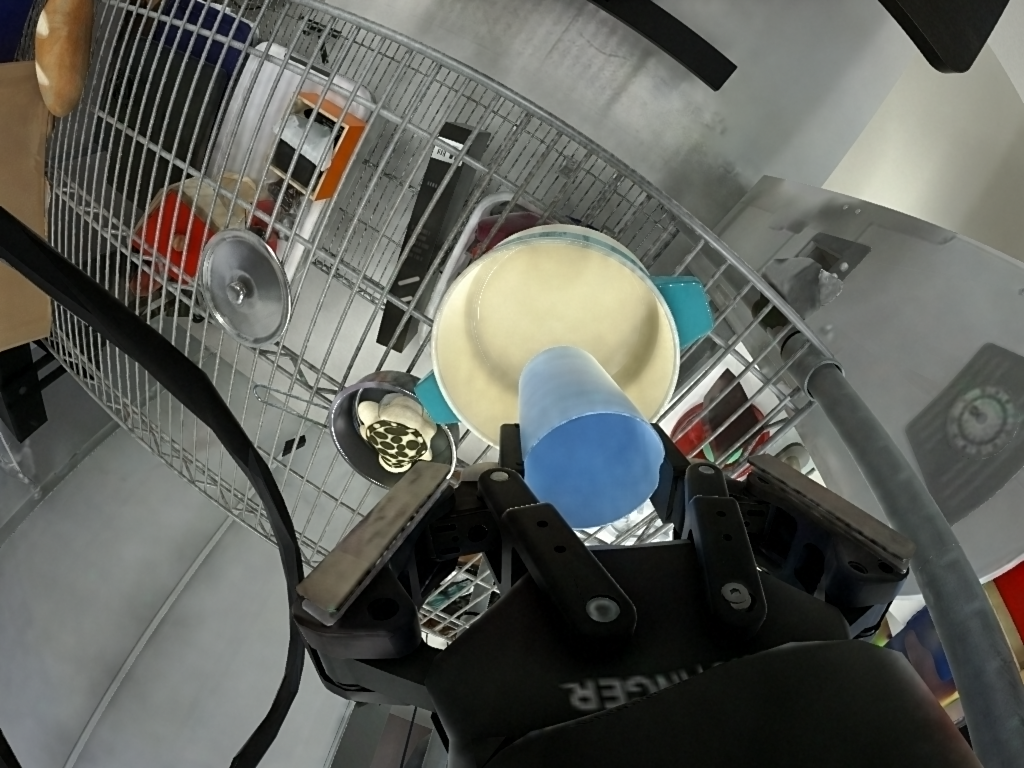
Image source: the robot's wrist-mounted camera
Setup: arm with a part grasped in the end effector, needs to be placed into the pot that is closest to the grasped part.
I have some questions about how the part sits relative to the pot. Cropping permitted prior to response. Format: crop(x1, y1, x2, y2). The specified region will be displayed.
crop(340, 90, 750, 500)
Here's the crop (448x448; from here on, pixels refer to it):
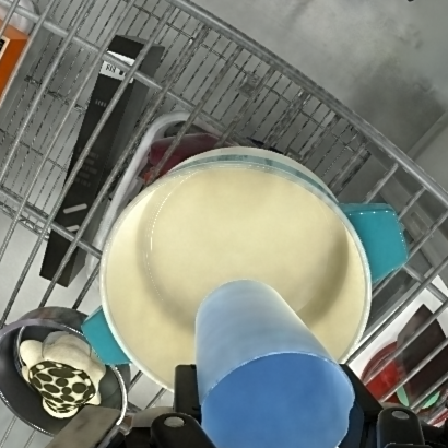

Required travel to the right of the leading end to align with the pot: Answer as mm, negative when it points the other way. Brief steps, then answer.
Leading end at [241, 320], pot at [232, 301]
Gap along the axis ≈ 18.4 mm
Pushed straight in, it lands at [244, 299]
Its miss has a component of 11.4 px to the right
Scale that way ≈ 2.25 px/mm
Offset = 11.4 / 2.25 = 5.1 mm
So: -5.1

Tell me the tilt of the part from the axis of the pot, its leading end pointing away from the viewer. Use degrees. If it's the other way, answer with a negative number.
5

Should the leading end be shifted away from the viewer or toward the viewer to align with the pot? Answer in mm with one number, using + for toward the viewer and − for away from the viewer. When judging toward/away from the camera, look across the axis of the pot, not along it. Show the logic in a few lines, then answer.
Leading end at [241, 320], pot at [232, 301]
Gap along the axis ≈ 18.4 mm
Pushed straight in, it lands at [244, 299]
Its miss has a component of 3.4 px toward the viewer
Scale that way ≈ 1.99 px/mm
Offset = 3.4 / 1.99 = 1.7 mm
So: -1.7

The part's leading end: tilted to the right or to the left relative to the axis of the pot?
left

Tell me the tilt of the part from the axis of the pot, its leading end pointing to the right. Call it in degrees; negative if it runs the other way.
-13
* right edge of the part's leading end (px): [285, 324]
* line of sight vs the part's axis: 29°
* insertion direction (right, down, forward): [0.17, -0.50, 0.85]
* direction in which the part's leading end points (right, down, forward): [-0.07, -0.45, 0.89]
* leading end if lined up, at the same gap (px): [228, 322]
